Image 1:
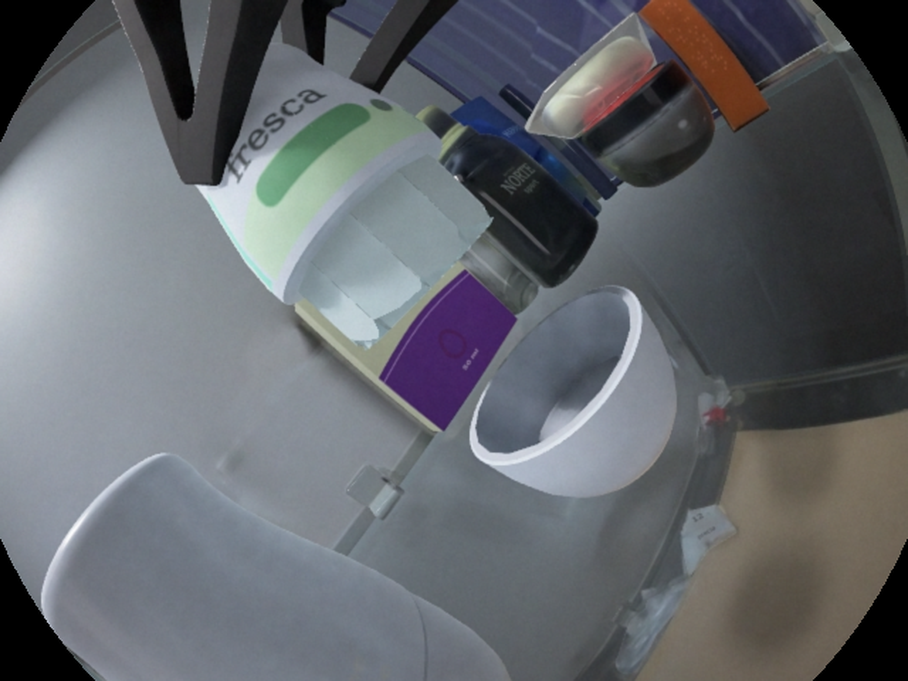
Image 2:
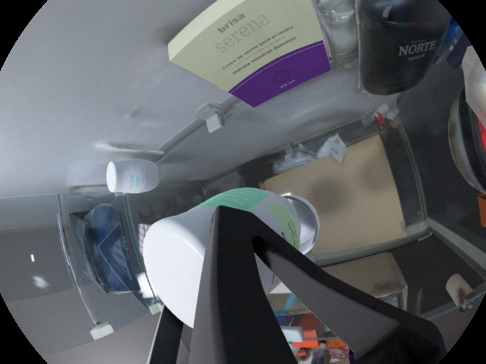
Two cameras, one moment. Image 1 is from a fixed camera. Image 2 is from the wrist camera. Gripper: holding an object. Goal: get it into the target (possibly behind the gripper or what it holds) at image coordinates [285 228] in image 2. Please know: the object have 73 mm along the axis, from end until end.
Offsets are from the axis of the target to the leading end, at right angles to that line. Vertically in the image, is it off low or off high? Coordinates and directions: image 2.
High
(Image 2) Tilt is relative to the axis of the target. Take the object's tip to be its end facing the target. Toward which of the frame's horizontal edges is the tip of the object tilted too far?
Toward the top edge
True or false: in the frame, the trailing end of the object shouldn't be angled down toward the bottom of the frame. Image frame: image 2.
True
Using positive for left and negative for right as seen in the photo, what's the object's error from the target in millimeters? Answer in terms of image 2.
+2.7 mm
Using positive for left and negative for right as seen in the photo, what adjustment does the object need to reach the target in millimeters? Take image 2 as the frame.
-2.7 mm
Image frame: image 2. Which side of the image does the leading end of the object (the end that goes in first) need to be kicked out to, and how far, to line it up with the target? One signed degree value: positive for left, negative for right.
-2°
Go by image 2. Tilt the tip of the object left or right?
Right
